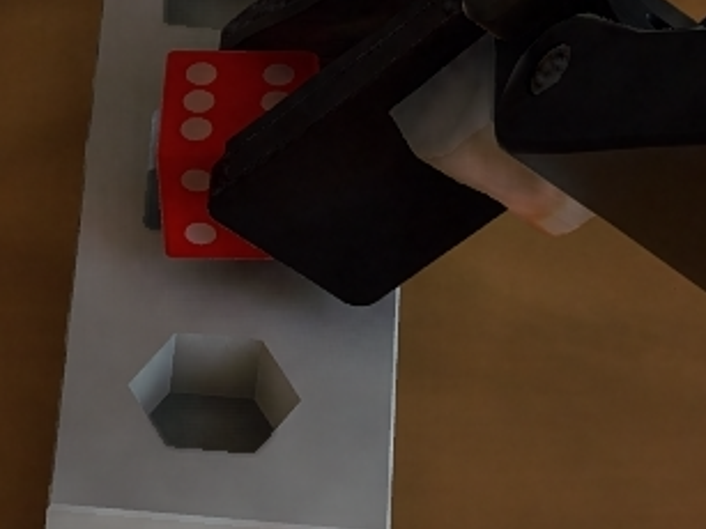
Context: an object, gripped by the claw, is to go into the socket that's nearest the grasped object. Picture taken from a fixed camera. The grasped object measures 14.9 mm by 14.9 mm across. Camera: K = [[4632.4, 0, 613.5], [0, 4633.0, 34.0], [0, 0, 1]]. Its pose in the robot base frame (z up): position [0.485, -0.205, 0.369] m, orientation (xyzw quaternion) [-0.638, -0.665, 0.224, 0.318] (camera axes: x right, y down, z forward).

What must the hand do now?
Tilt the object's rear end 7° to the right, pivoting on its lower end. Shift the object 2 mm to the left and 8 mm away from the viewer. Then guide it straight in.

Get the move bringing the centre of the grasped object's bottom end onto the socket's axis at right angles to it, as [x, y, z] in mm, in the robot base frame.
[-7.6, -1.3, 0.0]

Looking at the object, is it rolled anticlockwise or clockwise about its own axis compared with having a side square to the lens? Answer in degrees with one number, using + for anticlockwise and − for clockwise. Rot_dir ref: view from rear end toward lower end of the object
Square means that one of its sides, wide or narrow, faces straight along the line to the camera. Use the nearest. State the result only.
-6

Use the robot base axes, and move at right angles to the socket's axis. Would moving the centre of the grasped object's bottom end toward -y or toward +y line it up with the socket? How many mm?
-y, 1 mm

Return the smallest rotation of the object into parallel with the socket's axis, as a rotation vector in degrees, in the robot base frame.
[-7, 1, 0]

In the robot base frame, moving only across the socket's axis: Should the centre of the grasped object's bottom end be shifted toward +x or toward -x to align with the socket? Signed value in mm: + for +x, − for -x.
-8
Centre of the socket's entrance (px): [231, 174]
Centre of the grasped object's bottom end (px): [244, 207]
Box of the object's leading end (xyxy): [163, 152, 323, 263]
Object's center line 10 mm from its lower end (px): [240, 136]
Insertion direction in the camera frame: [-0.14, 0.70, 0.70]
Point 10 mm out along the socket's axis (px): [239, 106]
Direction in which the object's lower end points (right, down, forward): [-0.01, 0.71, 0.70]
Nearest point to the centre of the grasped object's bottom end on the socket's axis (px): [234, 150]
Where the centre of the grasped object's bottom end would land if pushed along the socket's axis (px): [241, 231]
